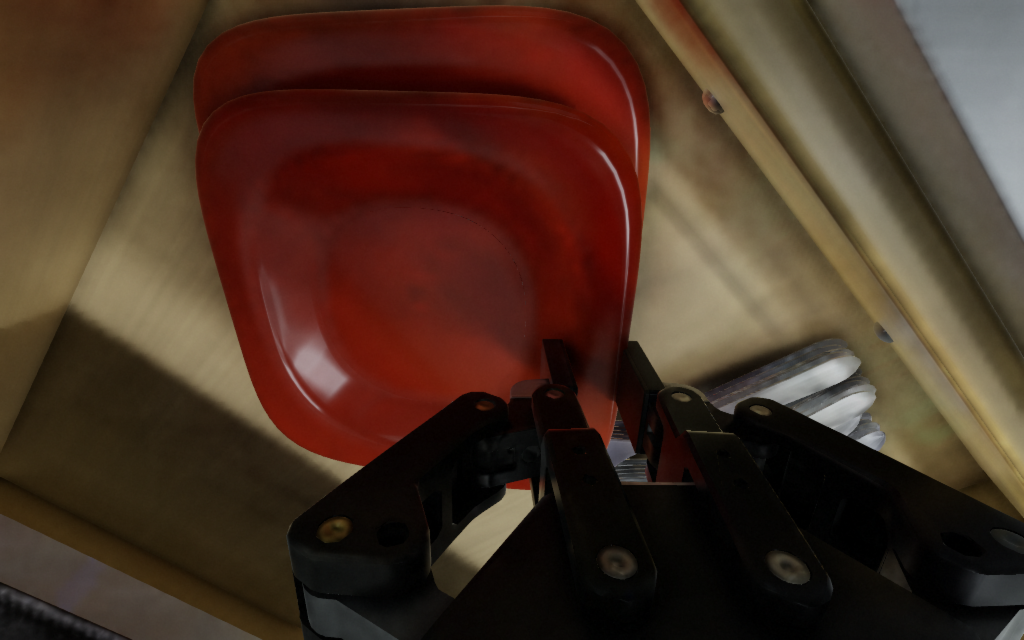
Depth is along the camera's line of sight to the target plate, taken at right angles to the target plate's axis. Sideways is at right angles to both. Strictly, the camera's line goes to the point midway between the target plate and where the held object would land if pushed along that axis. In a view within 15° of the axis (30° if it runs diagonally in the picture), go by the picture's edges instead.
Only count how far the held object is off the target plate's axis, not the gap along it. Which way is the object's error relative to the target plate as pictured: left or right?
Right
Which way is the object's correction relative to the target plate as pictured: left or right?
Left
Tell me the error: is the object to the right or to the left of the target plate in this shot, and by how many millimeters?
To the right, 9 millimeters
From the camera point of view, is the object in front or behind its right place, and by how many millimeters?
Behind, 14 mm
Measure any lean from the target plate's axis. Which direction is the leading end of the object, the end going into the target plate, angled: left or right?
right
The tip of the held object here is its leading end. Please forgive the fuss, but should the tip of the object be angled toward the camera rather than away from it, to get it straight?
Yes
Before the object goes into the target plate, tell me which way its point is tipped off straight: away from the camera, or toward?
Away
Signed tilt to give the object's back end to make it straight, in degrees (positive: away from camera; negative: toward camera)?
+3°
